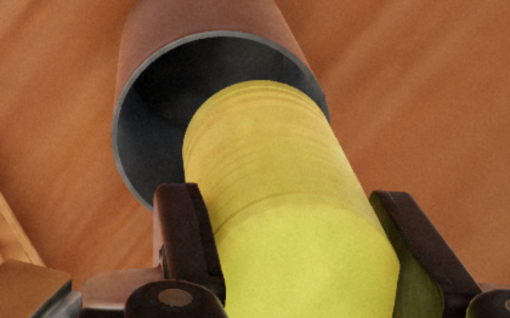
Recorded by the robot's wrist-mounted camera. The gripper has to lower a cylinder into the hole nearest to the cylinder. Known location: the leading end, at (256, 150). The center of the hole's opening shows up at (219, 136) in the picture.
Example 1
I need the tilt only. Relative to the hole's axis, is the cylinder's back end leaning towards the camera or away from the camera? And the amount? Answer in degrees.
Towards, 0.6°

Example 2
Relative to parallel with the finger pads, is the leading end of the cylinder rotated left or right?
Right

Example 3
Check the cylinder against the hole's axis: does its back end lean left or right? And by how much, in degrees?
Right, 0.6°

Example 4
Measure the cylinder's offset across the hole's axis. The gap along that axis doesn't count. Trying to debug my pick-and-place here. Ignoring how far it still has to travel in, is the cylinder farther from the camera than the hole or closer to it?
Farther
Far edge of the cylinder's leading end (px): (271, 215)
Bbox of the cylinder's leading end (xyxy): [182, 79, 331, 217]
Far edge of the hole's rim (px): (241, 226)
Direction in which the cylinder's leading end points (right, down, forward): [0.07, -0.36, 0.93]
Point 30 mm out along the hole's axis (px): (231, 197)
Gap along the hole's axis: 1.6 mm
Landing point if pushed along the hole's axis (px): (256, 147)
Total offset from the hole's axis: 7.7 mm
